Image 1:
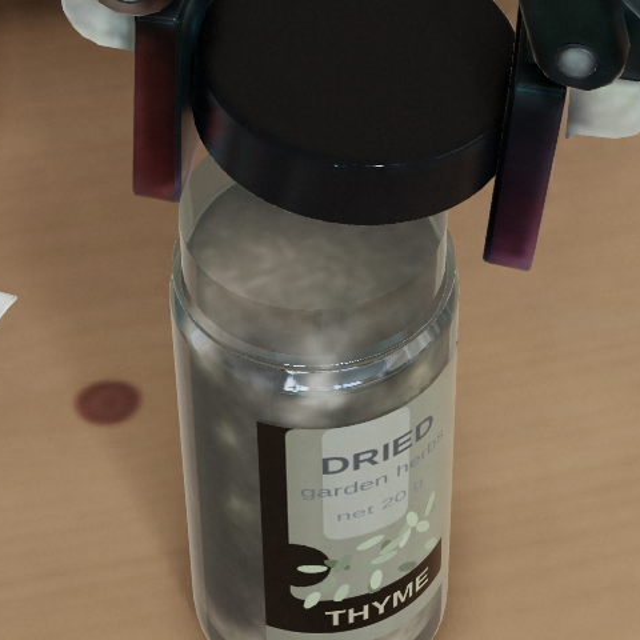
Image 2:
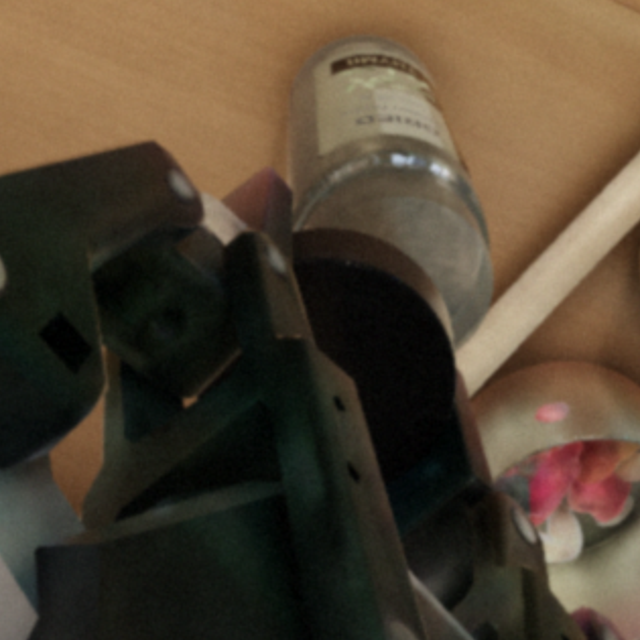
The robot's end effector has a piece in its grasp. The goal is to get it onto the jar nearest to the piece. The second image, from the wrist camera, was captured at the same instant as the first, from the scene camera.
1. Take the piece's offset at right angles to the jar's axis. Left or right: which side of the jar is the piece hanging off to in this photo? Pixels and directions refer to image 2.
left
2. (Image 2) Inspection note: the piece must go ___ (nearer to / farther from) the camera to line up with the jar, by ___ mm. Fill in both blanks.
Nearer to, 5.3 mm
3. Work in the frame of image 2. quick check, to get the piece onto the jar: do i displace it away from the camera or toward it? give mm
toward the camera, 5.3 mm
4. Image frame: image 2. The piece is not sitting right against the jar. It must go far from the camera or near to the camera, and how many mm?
Near to the camera, by 5.3 mm.
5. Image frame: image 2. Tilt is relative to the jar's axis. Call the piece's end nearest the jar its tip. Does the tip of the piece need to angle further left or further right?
Further left
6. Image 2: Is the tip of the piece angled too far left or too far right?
Too far right
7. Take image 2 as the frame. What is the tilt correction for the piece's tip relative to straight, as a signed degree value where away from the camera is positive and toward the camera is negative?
-4°
